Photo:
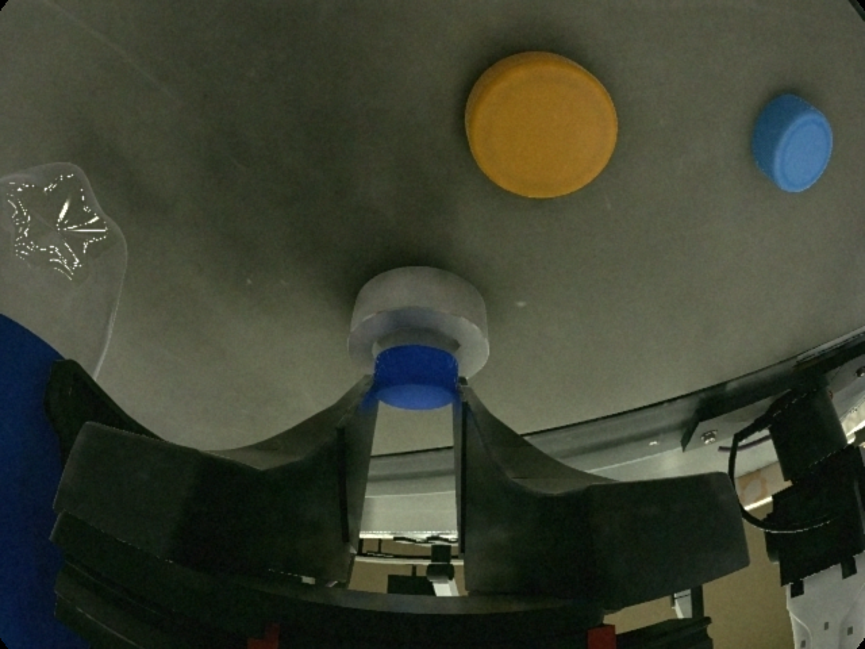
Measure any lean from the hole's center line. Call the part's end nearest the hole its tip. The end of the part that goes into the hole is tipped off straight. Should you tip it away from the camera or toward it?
away
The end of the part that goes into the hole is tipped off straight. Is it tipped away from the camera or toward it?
toward
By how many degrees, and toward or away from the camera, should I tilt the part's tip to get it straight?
8 degrees, away from the camera.
